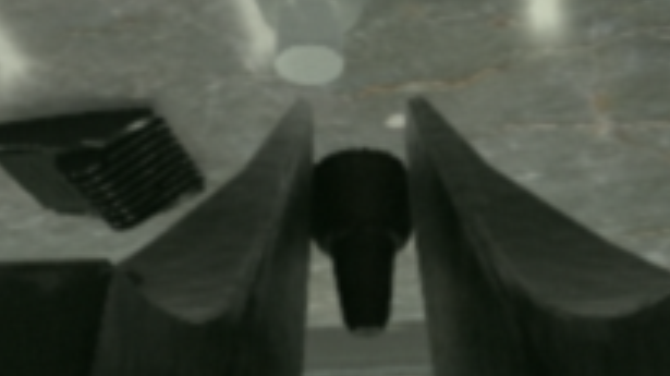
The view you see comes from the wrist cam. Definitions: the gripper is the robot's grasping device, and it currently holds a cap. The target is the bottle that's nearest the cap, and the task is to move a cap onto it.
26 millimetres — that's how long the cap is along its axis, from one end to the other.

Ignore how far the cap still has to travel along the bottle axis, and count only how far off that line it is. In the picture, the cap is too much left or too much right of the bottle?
Too much right

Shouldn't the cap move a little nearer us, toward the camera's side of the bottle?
Yes

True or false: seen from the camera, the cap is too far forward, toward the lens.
False
